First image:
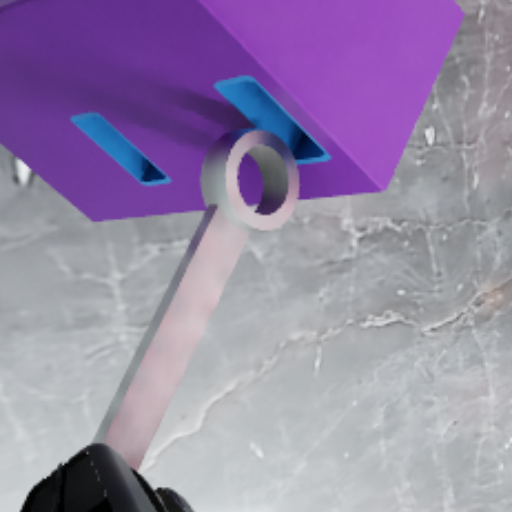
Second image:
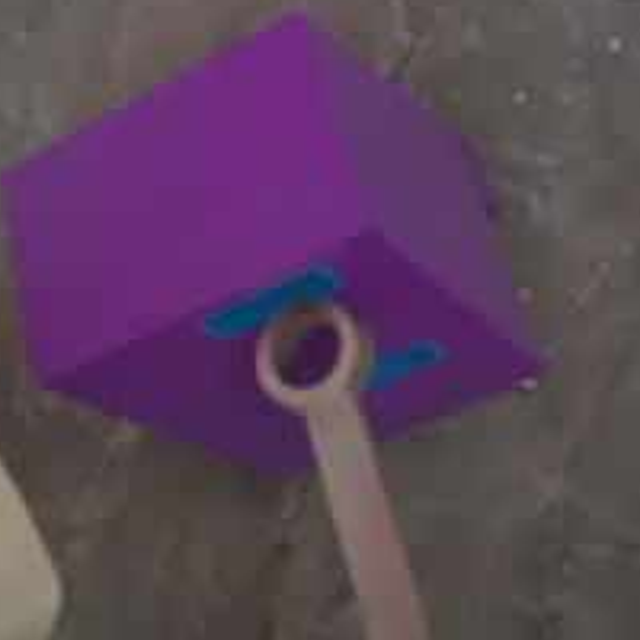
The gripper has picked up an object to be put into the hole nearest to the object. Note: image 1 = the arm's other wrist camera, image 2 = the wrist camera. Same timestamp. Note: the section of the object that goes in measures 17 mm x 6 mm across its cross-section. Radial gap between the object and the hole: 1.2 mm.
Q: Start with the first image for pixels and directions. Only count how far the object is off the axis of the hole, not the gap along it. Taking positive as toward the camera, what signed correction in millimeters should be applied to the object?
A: +4.2 mm
